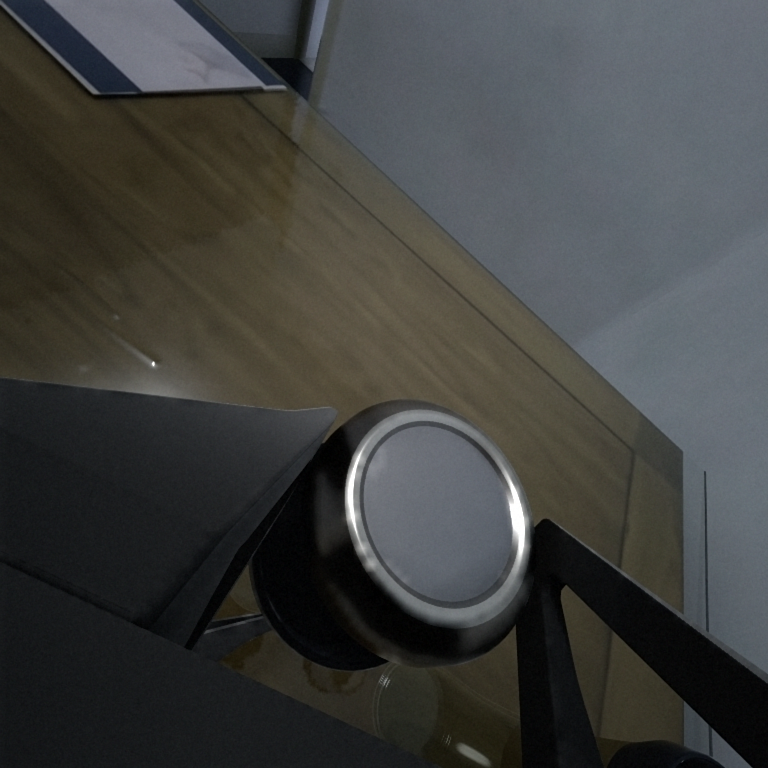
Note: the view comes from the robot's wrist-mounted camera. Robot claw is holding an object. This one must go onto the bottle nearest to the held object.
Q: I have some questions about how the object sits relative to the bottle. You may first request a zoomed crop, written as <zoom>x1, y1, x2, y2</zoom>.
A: <zoom>150, 338, 580, 768</zoom>
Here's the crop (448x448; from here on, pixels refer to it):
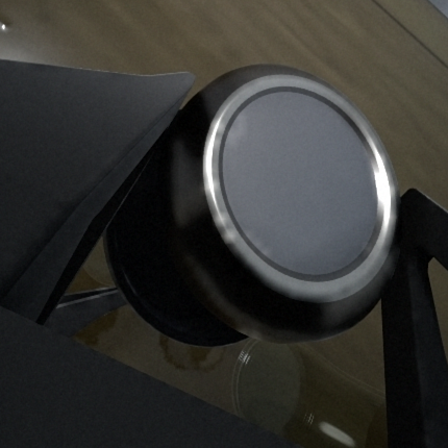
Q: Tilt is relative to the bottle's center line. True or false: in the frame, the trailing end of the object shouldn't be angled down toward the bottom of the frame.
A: False
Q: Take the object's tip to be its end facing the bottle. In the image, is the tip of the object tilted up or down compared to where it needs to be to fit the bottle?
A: down
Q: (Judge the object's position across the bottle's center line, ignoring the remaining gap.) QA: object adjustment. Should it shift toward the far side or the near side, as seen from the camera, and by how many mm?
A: Near side, 11.7 mm
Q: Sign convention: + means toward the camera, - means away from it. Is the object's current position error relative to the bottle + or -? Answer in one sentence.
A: The error is -.
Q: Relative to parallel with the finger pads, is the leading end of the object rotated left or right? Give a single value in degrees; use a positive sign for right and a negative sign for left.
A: 0
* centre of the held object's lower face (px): (281, 182)
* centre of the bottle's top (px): (222, 207)
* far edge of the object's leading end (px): (370, 156)
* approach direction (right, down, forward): [-0.41, 0.46, 0.79]
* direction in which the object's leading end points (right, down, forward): [-0.37, 0.52, 0.77]
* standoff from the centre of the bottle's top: 13.9 mm
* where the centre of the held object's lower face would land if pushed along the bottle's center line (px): (257, 190)
